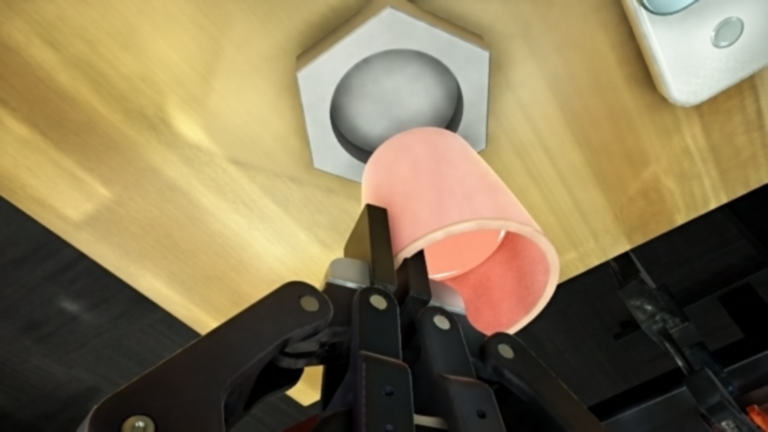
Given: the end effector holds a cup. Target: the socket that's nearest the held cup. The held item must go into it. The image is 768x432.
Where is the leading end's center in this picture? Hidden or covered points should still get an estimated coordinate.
(418, 175)

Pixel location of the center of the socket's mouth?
(397, 113)

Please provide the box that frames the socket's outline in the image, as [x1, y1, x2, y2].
[330, 48, 463, 169]

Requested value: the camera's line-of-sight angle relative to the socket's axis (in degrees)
29.0

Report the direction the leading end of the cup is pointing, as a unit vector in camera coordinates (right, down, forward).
[-0.18, -0.64, 0.74]

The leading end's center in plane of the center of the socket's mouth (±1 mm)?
no

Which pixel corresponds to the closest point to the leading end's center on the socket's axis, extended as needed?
(402, 134)

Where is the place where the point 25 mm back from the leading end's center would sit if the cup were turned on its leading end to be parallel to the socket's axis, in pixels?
(427, 212)

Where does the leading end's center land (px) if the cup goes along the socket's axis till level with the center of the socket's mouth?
(412, 152)

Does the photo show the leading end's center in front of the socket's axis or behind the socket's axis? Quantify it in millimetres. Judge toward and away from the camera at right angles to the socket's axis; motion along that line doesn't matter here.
20 mm behind

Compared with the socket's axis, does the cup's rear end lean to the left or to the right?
right

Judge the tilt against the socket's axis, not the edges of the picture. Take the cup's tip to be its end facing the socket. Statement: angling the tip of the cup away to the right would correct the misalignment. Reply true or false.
true

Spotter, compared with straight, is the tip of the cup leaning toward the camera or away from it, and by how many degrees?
Toward the camera, 3.3°

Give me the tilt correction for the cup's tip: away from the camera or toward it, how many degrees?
Away from the camera, 3.3°
